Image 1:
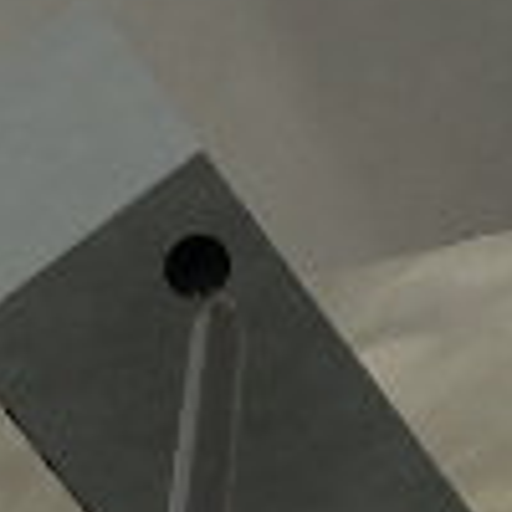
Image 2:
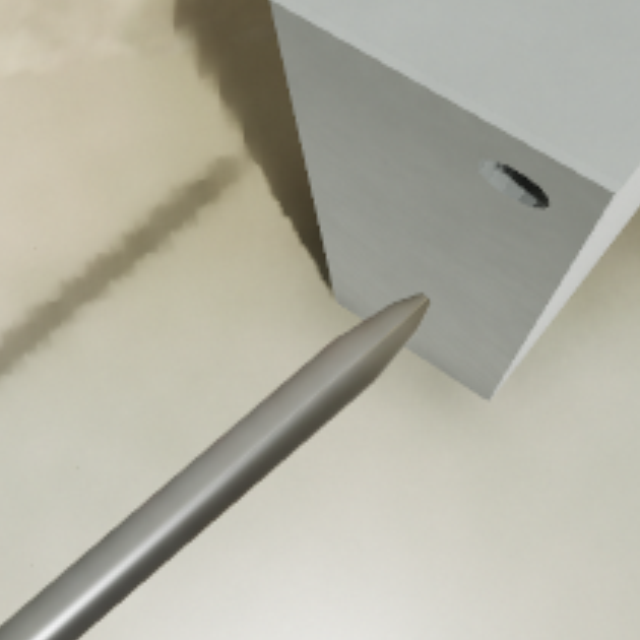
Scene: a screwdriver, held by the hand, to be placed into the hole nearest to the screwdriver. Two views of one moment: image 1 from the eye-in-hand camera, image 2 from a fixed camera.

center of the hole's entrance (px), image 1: (197, 267)
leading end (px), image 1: (221, 304)
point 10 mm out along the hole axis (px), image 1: (224, 306)
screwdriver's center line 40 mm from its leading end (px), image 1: (202, 480)
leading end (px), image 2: (425, 298)
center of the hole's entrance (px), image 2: (513, 184)
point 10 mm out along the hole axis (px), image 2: (420, 307)
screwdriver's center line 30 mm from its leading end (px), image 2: (85, 591)
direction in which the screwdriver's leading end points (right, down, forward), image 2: [0.76, -0.65, 0.01]
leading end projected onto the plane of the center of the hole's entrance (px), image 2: (512, 183)
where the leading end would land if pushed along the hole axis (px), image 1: (196, 267)
